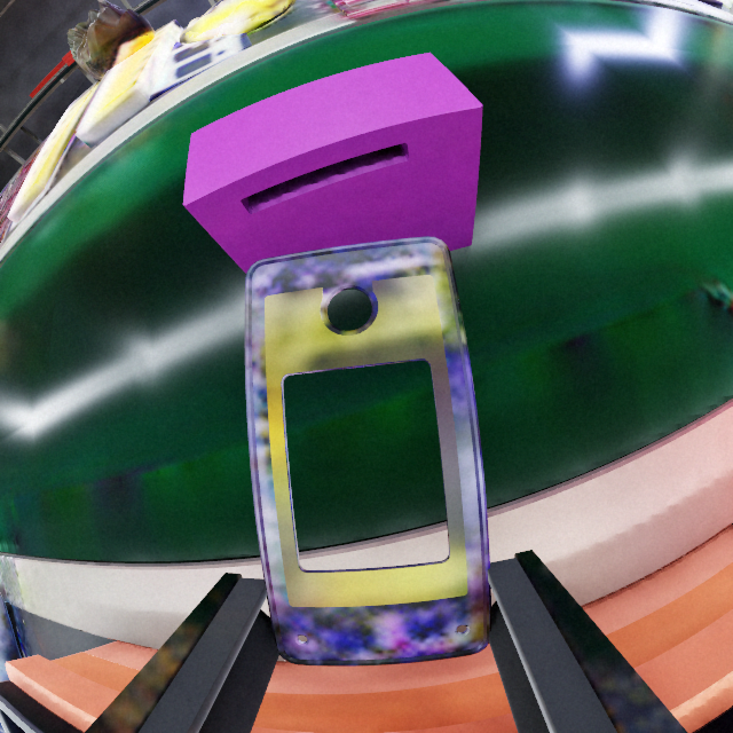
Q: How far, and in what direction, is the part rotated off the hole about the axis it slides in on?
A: 5 degrees clockwise
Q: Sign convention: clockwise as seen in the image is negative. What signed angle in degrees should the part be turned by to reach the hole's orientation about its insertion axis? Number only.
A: 5
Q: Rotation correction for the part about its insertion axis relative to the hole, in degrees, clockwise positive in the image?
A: -5
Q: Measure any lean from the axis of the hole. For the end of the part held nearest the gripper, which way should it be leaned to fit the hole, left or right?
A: right
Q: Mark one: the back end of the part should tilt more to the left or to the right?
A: right
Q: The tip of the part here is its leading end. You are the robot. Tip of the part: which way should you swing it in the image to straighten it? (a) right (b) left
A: b
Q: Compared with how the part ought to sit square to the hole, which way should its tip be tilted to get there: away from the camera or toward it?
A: Away from the camera
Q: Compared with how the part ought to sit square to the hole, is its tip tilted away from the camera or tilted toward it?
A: Toward it
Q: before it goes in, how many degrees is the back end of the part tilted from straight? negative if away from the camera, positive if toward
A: -6°
